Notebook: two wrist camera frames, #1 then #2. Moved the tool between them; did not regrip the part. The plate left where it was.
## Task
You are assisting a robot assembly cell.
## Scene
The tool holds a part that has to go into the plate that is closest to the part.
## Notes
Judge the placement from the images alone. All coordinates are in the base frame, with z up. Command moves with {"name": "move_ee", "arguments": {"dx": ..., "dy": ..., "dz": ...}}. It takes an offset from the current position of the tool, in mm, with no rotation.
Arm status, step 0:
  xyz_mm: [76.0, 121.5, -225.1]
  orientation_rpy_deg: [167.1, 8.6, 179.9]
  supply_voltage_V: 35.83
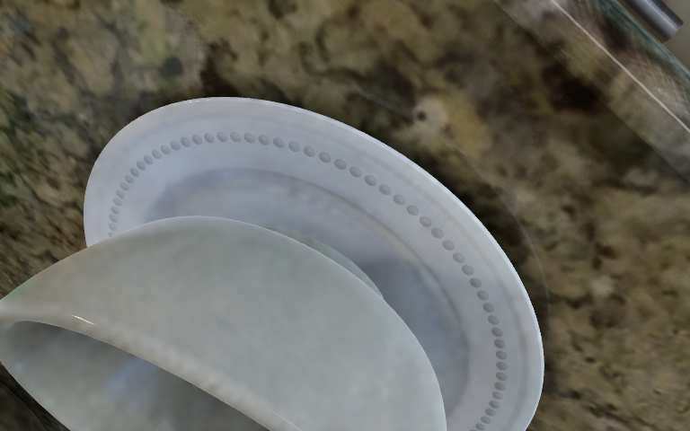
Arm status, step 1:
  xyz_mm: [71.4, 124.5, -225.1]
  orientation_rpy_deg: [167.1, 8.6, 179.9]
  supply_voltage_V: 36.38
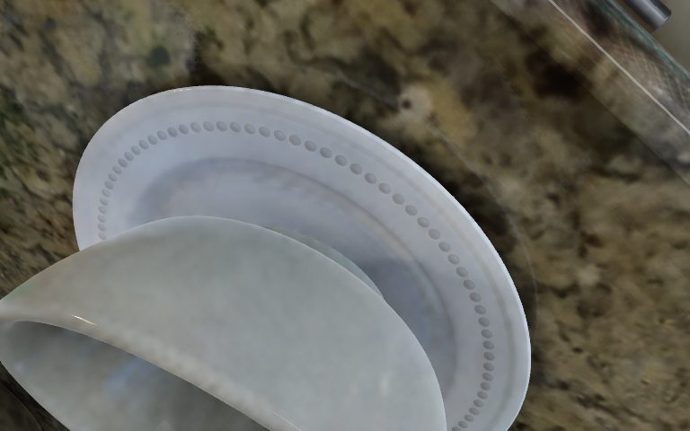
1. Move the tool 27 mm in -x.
{"name": "move_ee", "arguments": {"dx": -27.0, "dy": 0.0, "dz": 0.0}}
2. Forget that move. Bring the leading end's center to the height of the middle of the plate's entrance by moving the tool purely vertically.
{"name": "move_ee", "arguments": {"dx": 0.0, "dy": 0.0, "dz": -11.0}}
